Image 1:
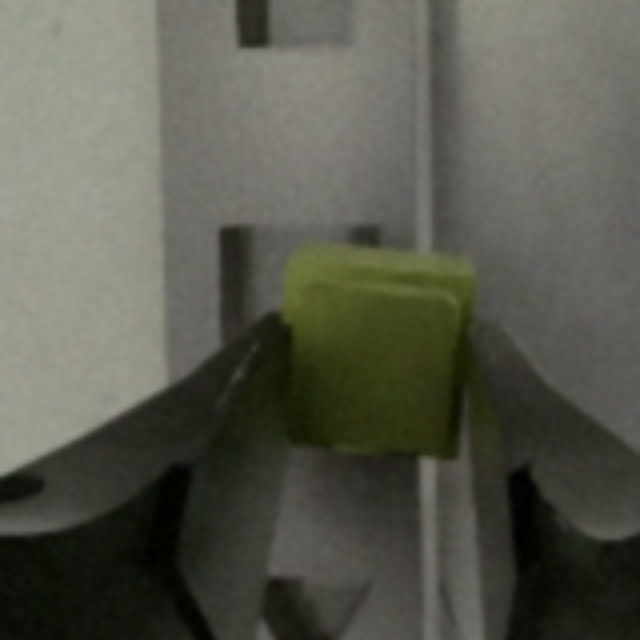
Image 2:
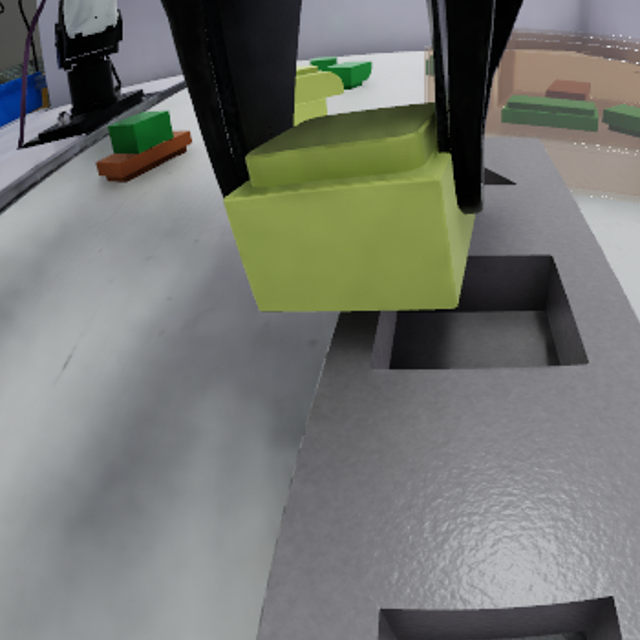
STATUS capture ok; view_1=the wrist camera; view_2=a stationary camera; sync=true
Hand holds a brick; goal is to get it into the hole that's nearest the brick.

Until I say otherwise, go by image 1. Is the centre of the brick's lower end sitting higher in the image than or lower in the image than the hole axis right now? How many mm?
Lower, 3.0 mm
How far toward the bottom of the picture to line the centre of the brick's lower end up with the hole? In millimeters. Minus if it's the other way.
-3.0
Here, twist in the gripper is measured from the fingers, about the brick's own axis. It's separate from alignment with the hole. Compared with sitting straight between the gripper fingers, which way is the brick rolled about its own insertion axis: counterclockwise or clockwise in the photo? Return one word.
clockwise
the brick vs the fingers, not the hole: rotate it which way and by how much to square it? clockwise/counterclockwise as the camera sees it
counterclockwise, 5°
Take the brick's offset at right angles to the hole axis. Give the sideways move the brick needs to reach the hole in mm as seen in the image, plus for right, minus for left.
-17.2 mm
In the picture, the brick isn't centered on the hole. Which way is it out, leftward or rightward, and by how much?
Rightward, 17.2 mm
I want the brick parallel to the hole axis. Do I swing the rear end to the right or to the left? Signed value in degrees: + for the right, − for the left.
-6
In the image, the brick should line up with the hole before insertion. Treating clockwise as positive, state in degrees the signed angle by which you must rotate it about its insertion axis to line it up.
-7°
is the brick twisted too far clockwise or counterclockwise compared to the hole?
clockwise
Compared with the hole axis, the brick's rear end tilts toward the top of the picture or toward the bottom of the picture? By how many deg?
Down, 3°
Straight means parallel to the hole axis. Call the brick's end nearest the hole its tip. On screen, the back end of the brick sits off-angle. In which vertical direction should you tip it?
Up
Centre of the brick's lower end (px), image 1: [378, 331]
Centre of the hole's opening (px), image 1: [299, 306]
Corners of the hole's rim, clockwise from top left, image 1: [217, 225], [379, 224], [382, 389], [221, 387]
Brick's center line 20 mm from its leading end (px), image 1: [373, 363]
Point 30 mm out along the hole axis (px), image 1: [254, 341]
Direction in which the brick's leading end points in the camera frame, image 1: [-0.01, -0.08, 1.00]
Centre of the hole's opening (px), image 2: [476, 303]
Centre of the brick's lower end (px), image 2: [377, 259]
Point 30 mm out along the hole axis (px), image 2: [478, 133]
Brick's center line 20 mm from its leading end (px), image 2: [355, 148]
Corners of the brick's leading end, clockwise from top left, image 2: [325, 227], [475, 217], [457, 309], [258, 312]
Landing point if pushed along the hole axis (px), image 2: [380, 293]
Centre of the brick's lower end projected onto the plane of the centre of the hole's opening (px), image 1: [384, 323]
